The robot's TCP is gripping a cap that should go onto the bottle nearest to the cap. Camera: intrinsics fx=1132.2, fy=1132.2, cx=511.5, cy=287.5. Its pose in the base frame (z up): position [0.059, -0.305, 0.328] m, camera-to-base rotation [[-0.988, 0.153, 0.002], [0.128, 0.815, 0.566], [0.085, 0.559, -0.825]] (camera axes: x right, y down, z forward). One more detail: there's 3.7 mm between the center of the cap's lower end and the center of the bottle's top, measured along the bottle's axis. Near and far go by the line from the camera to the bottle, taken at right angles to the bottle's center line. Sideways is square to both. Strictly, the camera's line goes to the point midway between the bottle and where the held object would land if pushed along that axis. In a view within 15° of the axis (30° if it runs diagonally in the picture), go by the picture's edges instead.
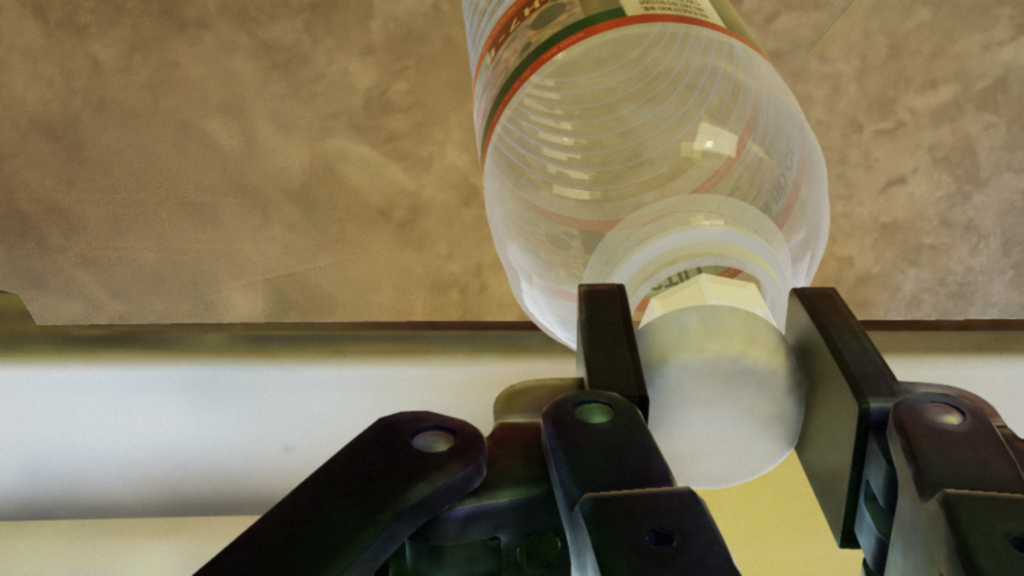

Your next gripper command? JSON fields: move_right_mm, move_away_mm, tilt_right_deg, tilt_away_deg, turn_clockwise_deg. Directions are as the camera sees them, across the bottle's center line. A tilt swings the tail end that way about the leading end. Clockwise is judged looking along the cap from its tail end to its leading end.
{"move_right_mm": 2.7, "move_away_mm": 0.4, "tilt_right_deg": 5, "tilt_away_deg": 2, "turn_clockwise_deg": 0}
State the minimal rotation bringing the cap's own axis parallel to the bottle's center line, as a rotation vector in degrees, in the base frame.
[-1, -5, 0]
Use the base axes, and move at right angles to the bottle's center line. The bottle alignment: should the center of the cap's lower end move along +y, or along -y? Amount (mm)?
0.3 mm -y
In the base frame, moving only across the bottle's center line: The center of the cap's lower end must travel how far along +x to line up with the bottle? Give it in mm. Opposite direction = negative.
-2.7
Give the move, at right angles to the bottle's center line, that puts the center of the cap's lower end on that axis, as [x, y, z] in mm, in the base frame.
[-2.7, -0.3, 0.0]
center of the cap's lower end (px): [702, 378]
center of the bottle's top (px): [714, 360]
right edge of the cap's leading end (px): [793, 352]
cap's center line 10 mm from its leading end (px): [711, 422]
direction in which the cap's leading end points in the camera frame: [0.01, -0.56, 0.83]
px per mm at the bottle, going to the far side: 4.9
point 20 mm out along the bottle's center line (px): [747, 447]
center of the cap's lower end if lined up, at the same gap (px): [720, 374]
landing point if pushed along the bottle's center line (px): [697, 364]
